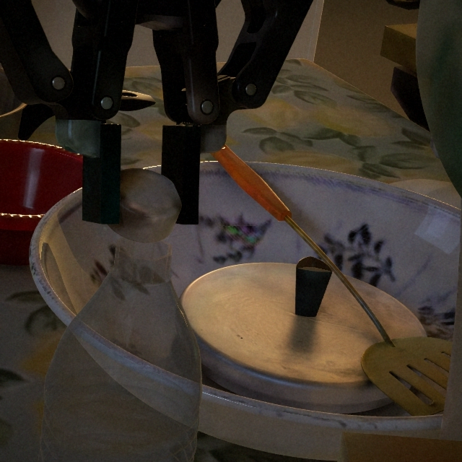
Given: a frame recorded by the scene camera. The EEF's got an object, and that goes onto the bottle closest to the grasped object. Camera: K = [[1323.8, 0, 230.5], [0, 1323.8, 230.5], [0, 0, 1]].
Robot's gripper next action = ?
Tilt the object's back end 10° left and 16° away from the camera, pivoting on its leading end. Move the object 4 mm right and 5 mm away from the camera. Then guide it straight on.
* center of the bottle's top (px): (144, 247)
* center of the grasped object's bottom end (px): (136, 218)
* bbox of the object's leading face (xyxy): [100, 193, 172, 244]
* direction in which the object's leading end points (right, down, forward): [-0.30, 0.72, 0.63]
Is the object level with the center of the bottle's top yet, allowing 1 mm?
no
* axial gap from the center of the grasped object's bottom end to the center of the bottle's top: 14 mm
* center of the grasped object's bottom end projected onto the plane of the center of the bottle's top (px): (133, 251)
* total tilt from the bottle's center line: 19°
